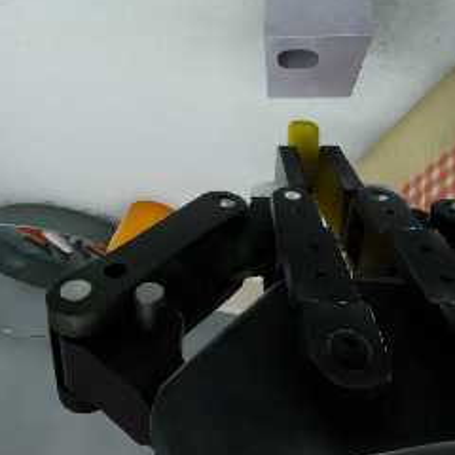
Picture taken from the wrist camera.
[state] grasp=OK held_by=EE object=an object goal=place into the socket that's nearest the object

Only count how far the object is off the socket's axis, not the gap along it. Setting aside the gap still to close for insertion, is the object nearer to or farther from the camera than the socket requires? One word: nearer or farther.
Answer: farther
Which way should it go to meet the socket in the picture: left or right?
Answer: Left
